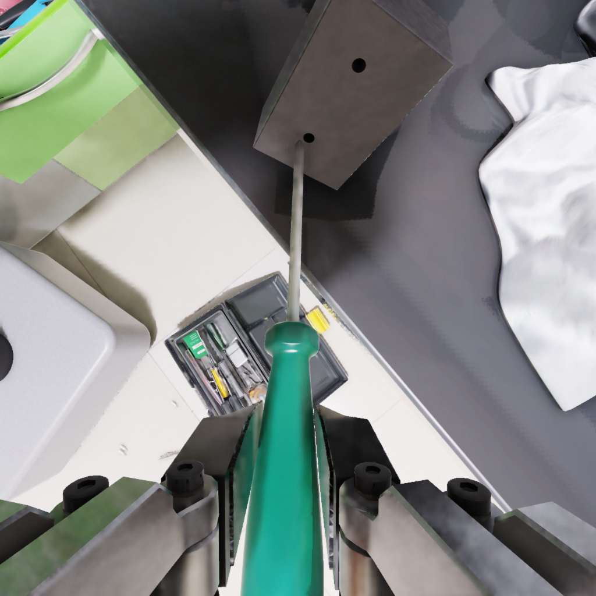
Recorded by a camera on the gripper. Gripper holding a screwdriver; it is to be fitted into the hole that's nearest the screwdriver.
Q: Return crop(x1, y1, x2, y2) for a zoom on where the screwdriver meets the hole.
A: crop(270, 110, 370, 210)
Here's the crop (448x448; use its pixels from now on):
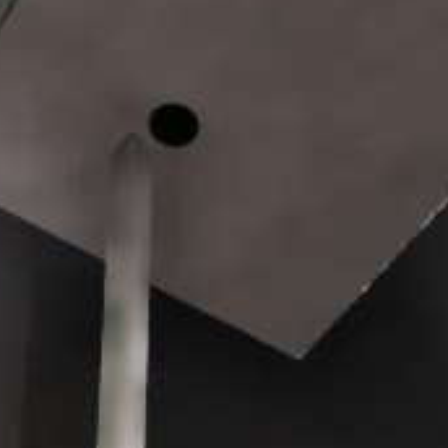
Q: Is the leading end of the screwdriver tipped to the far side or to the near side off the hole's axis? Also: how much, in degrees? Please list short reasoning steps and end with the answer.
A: Leading end at (132,144)
30 mm back along its center line: (125,351)
If it were straight, that would be at (99,346)
The difference has a component of 1.3 px to the far side
At about 7.26 px/mm, that's 1.3 / 7.26 = 0.2 mm
Its rear end leans asin(0.2 / 30) = 0° that way
Answer: 0°
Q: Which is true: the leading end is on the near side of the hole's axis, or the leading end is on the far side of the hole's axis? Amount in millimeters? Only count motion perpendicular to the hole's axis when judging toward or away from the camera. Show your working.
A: Leading end at (132,144), hole at (174,125)
Gap along the axis ≈ 5.8 mm
Pushed straight in, it lands at (138,109)
Its miss has a component of 9.9 px to the near side
Scale that way ≈ 7.76 px/mm
Offset = 9.9 / 7.76 = 1.3 mm
Answer: 1.3 mm to the near side
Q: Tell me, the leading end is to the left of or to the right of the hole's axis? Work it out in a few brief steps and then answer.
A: Leading end at (132,144), hole at (174,125)
Gap along the axis ≈ 5.8 mm
Pushed straight in, it lands at (138,109)
Its miss has a component of 37.7 px left
Scale that way ≈ 8.96 px/mm
Offset = 37.7 / 8.96 = 4.2 mm
Answer: left
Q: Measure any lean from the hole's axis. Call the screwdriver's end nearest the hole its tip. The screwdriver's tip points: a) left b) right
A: a
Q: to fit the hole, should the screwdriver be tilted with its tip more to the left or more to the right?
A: right
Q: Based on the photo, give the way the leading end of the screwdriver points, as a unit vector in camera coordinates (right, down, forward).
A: [0.03, -0.90, 0.44]
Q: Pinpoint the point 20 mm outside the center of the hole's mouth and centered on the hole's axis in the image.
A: (155,252)
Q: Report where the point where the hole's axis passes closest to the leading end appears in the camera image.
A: (168,161)
